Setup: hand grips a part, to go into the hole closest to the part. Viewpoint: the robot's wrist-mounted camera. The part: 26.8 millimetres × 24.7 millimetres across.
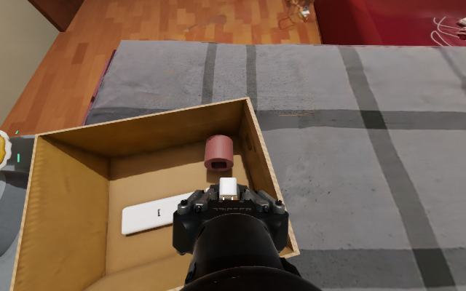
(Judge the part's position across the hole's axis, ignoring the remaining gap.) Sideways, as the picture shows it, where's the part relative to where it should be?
Too far right
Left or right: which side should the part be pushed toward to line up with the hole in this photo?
left
